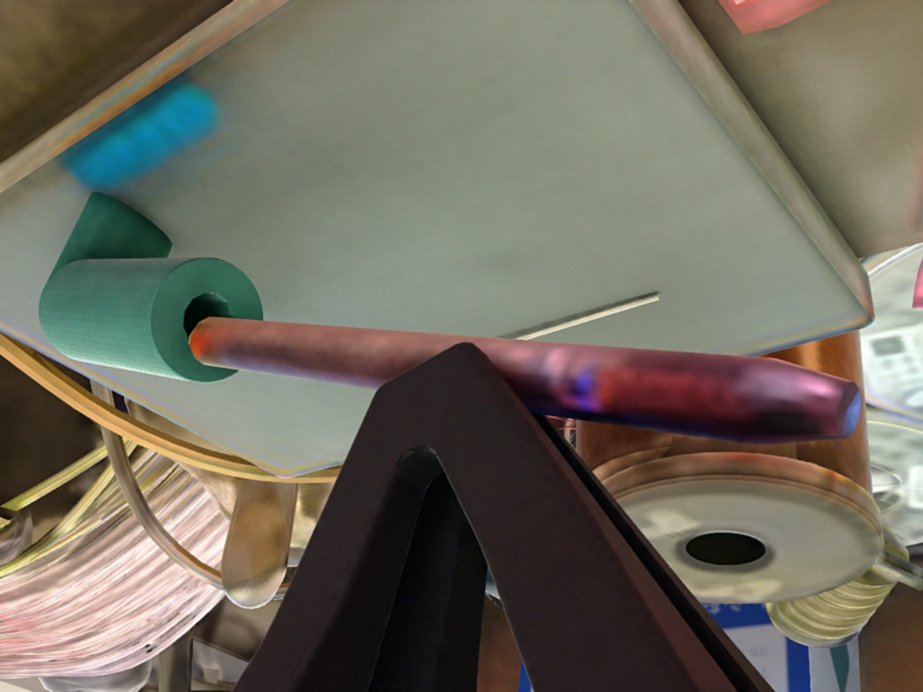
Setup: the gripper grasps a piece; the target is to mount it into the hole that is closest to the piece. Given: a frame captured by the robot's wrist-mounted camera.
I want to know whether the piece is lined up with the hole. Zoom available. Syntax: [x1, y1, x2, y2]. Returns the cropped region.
[100, 240, 290, 430]
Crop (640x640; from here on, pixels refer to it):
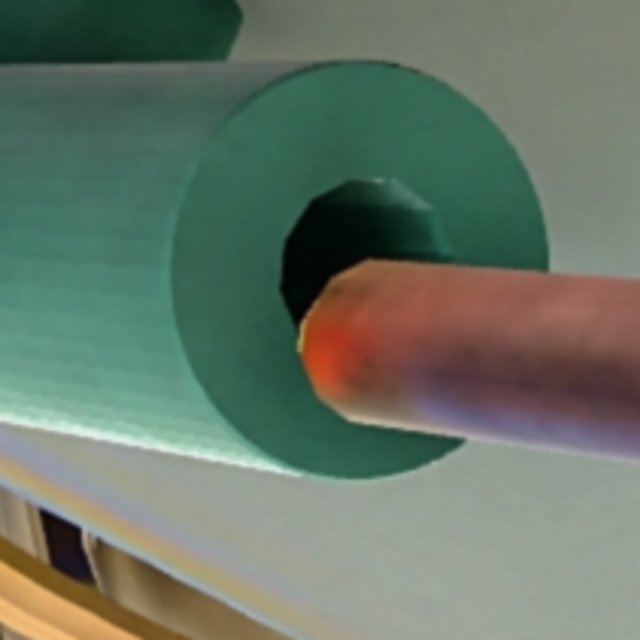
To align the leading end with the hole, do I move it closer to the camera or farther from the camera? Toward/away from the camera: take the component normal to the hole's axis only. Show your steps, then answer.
Leading end at [345, 338], hole at [368, 272]
Gap along the axis ≈ 4.1 mm
Pushed straight in, it lands at [307, 334]
Its miss has a component of 54.1 px closer to the camera
Scale that way ≈ 17.18 px/mm
Offset = 54.1 / 17.18 = 3.1 mm
Answer: farther
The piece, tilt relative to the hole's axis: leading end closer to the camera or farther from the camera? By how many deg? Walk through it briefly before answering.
If it were straight, the piece would be seen about 28° from end-on
It's seen about 29° from end-on
Its back end leans 29 - 28 = 1° farther from the camera, so its leading end points closer to the camera
Answer: 1 degree closer
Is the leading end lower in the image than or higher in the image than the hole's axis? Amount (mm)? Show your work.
Leading end at [345, 338], hole at [368, 272]
Gap along the axis ≈ 4.1 mm
Pushed straight in, it lands at [307, 334]
Its miss has a component of 67.6 px down in the image
Scale that way ≈ 18.77 px/mm
Offset = 67.6 / 18.77 = 3.6 mm
Answer: 3.6 mm lower
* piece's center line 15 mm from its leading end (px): [501, 356]
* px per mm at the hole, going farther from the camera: 17.0
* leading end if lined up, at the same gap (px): [406, 275]
